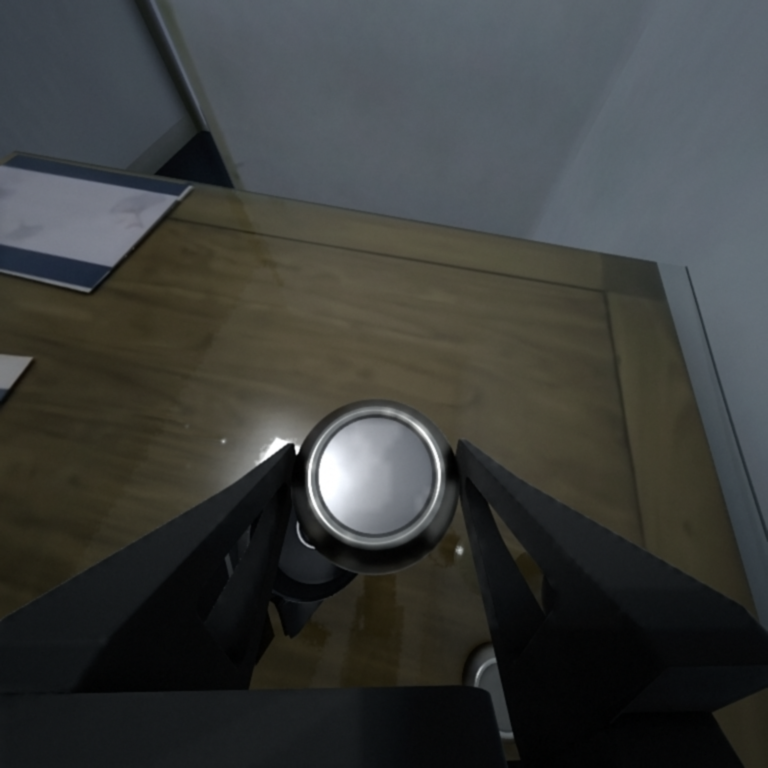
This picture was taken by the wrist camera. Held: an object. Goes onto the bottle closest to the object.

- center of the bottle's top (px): (312, 524)
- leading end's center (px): (375, 477)
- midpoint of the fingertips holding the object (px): (376, 453)
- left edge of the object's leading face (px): (294, 476)
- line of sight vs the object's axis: 12°
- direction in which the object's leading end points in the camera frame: [-0.02, 0.51, 0.86]
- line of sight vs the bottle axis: 12°

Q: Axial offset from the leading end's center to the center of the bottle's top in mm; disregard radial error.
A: Can't tell exactly when looking along the axis: probably 23 to 38 mm. A look from the side would help.
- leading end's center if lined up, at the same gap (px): (294, 525)
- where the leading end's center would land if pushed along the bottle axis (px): (376, 485)

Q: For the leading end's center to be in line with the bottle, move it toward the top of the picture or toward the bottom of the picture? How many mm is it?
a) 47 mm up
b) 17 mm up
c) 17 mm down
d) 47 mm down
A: c

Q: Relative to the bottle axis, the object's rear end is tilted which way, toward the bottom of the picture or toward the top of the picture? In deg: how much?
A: 4° up

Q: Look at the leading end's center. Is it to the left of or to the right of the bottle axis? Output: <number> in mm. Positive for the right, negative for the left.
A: 30

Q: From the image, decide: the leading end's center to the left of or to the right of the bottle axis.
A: right
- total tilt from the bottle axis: 5°
